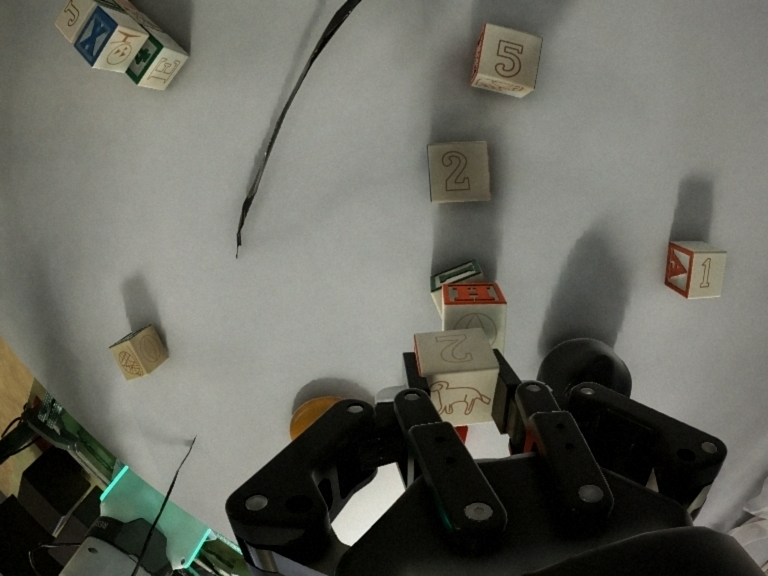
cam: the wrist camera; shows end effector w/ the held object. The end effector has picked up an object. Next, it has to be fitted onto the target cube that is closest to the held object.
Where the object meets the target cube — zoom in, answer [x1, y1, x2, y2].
[330, 210, 520, 400]
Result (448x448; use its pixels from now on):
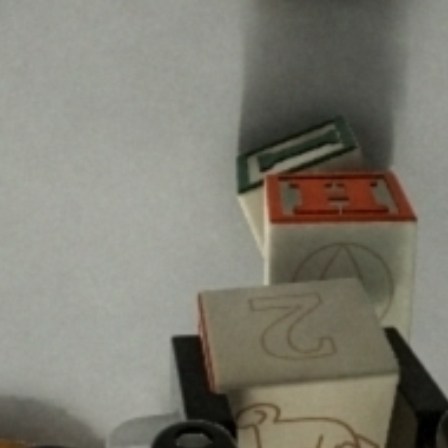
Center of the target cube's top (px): [342, 292]
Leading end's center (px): [278, 347]
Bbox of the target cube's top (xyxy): [266, 217, 419, 361]
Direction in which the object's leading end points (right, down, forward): [-0.02, -0.40, 0.91]
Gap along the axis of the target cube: 8.9 mm
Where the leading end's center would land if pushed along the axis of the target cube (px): [276, 326]
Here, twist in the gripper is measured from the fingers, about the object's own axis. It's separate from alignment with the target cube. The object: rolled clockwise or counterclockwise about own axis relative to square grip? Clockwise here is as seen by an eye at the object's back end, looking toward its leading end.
Counterclockwise
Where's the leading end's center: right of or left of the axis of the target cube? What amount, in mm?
Left, 14.0 mm
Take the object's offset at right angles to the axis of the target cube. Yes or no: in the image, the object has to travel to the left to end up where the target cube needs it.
No
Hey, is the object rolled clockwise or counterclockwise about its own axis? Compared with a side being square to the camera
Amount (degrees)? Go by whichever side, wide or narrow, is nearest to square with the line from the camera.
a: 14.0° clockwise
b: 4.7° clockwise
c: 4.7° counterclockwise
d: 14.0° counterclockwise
a
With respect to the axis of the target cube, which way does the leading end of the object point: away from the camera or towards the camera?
Towards
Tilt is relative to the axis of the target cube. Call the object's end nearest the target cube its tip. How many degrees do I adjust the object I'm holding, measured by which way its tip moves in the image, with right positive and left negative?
6.2°
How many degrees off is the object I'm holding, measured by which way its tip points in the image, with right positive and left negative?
-6.2°
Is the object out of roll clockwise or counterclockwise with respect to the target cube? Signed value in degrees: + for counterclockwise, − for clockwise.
0.7
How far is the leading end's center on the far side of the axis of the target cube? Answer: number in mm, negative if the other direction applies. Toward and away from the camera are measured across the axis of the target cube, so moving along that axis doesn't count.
5.1
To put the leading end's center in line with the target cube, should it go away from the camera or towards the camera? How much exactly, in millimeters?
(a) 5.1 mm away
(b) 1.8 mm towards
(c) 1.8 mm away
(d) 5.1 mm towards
d
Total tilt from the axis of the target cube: 9.3°
